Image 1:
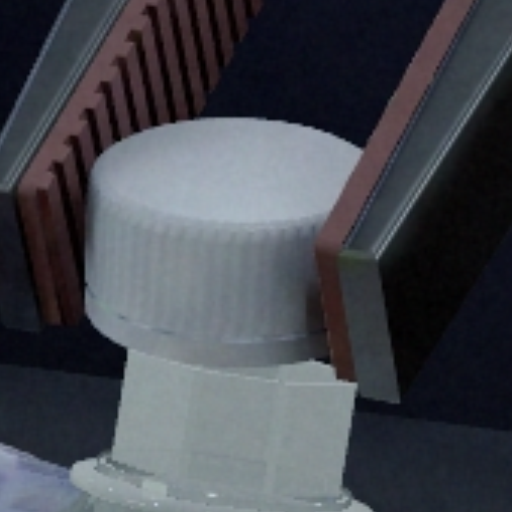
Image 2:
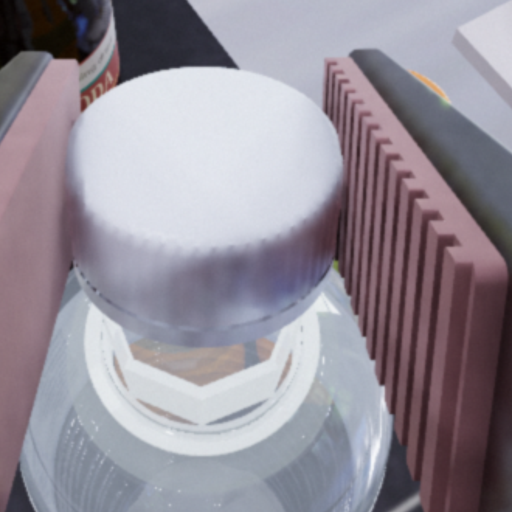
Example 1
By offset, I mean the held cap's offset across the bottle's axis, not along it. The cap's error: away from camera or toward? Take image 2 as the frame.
Away from the camera.
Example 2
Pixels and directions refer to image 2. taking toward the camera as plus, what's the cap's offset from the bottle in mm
-4.2 mm
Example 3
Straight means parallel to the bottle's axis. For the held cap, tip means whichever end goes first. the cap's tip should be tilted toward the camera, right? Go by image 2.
no
